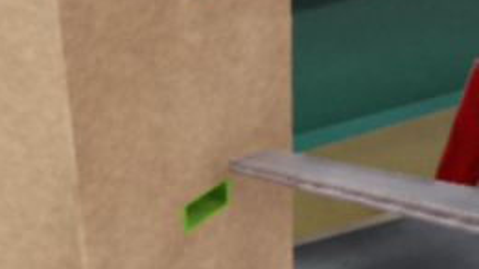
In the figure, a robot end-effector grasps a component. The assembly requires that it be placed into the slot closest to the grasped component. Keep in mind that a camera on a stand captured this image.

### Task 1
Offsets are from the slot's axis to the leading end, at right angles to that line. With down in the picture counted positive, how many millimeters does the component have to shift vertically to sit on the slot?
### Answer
7.3 mm
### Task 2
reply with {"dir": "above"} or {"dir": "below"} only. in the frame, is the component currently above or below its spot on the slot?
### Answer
{"dir": "above"}
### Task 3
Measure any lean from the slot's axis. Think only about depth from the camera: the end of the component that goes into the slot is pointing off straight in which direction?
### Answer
Away from the camera
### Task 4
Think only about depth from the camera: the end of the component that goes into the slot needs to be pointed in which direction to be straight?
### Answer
Toward the camera
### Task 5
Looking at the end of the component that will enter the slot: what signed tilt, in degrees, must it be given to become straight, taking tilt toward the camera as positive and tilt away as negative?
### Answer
10°
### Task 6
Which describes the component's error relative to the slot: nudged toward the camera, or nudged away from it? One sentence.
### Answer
It's nudged away from the camera.
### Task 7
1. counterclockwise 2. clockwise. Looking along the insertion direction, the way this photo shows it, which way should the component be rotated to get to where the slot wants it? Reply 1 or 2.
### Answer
1
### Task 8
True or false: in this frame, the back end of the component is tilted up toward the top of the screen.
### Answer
False
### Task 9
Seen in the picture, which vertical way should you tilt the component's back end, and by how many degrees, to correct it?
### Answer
Up, 4°
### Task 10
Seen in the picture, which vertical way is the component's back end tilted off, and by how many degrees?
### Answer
Down, 4°
